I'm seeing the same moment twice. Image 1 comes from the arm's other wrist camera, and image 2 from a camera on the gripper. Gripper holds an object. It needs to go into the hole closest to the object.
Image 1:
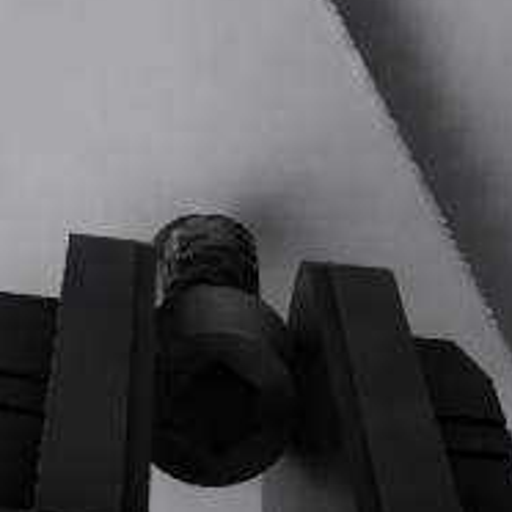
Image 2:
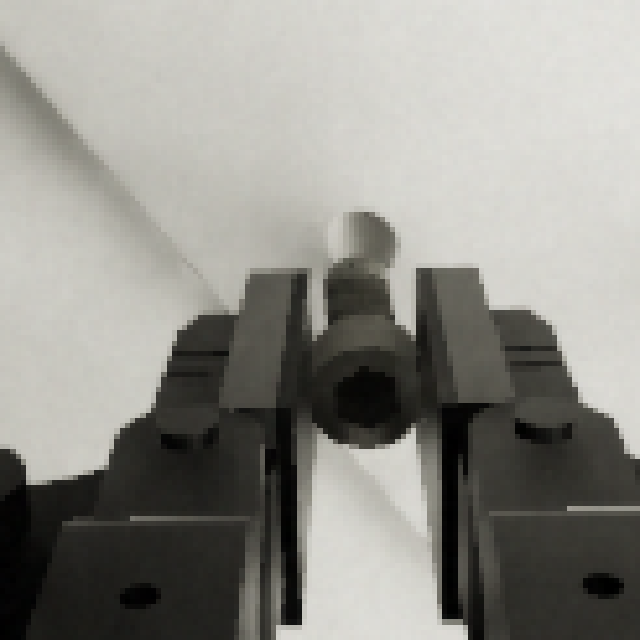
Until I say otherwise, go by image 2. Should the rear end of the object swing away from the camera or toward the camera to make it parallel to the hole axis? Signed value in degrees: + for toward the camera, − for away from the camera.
-11
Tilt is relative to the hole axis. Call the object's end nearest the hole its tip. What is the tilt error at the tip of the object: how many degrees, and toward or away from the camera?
11° away from the camera
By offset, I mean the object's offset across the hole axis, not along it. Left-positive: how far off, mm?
-1 mm
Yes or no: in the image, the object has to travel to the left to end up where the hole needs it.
Yes
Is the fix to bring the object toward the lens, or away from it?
Toward the lens, 2 mm.
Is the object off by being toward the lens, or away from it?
Away from the lens, 2 mm.
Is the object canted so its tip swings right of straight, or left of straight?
Left
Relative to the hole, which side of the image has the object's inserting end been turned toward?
Left
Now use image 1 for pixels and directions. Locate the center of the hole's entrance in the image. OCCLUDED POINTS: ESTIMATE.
[194, 263]
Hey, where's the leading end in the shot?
[210, 254]
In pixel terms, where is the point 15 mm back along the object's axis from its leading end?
[212, 330]
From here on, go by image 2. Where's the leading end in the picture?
[357, 284]
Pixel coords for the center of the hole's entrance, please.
[362, 242]
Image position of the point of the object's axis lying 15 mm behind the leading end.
[362, 341]
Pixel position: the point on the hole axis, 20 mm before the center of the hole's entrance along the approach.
[327, 329]
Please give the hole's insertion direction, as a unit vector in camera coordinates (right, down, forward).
[0.19, -0.49, 0.85]
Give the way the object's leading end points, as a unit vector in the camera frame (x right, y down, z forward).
[-0.05, -0.39, 0.92]
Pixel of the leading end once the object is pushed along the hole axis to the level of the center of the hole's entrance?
[366, 260]
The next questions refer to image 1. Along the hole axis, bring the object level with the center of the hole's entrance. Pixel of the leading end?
[193, 234]
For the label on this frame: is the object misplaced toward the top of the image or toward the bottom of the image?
Top
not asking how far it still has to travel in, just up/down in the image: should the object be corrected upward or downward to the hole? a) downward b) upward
a
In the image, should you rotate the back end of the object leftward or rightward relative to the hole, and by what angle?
Rightward, 15°
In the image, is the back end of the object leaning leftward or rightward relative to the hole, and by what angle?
Leftward, 15°
